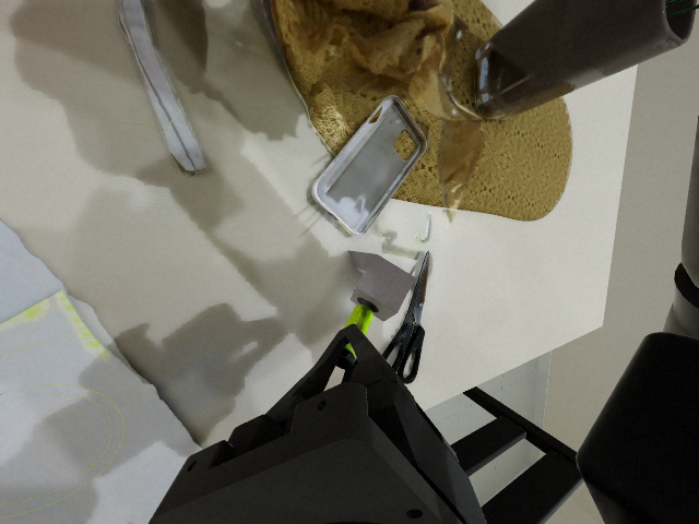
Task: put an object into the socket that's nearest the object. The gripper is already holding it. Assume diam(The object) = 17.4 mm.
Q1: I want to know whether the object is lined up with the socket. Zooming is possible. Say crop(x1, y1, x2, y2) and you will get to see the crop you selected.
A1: crop(310, 280, 420, 390)
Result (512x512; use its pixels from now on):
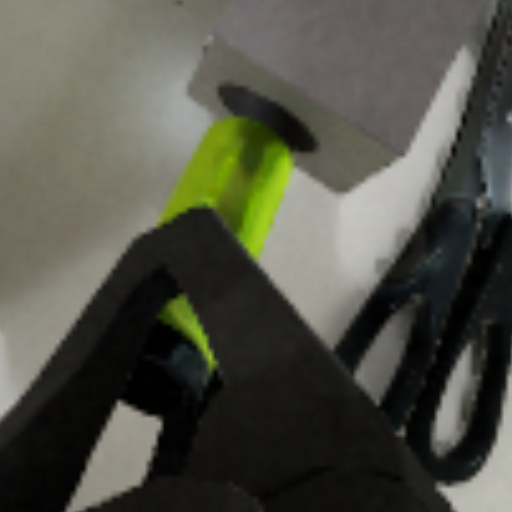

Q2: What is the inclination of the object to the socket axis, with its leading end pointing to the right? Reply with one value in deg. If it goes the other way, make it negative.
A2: -4

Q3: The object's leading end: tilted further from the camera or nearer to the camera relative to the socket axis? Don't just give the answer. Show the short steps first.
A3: If it were straight, the object would be seen about 74° from end-on
It's seen about 49° from end-on
Its tail end leans 74 - 49 = 25° nearer to the camera, so its leading end points further from the camera
Answer: Further

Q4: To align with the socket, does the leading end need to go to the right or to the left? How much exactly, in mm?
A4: Left, 0.2 mm

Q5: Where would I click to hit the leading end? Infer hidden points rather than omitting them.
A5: (250, 149)

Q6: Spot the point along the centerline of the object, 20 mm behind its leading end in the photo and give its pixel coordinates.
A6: (210, 233)

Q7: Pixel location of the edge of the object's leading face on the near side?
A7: (264, 121)

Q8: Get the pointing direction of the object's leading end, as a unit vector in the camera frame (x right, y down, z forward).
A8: [0.38, -0.52, 0.76]

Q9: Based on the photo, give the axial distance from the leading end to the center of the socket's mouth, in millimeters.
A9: 7.4 mm

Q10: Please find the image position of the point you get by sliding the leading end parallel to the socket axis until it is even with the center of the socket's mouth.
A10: (270, 115)
